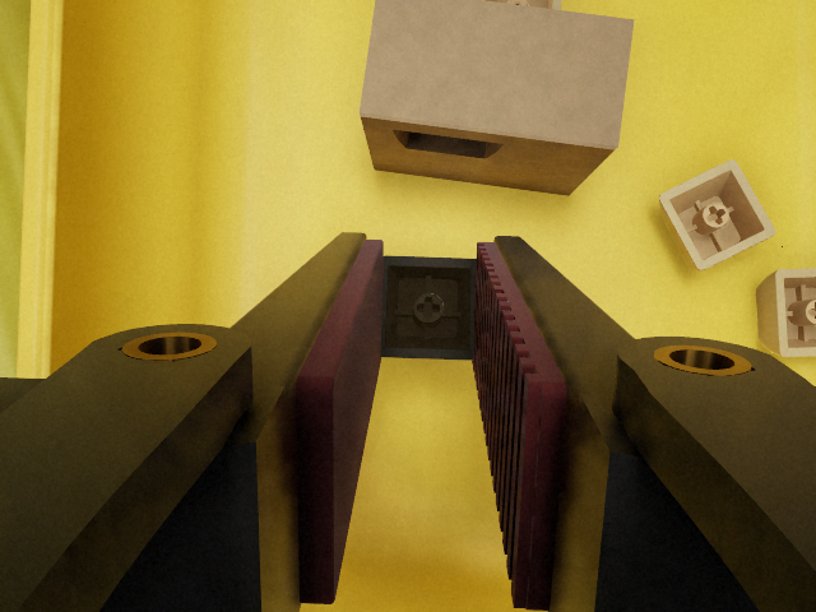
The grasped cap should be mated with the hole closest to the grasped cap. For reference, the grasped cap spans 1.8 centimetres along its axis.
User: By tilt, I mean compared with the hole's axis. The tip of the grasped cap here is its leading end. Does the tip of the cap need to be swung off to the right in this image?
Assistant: Yes.
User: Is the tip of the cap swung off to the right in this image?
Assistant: No.
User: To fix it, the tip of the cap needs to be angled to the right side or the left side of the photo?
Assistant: It needs to be angled to the right side.
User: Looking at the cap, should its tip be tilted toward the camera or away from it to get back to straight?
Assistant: toward
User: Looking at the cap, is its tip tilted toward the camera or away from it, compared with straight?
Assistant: away
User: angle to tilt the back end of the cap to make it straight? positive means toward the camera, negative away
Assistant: -11°
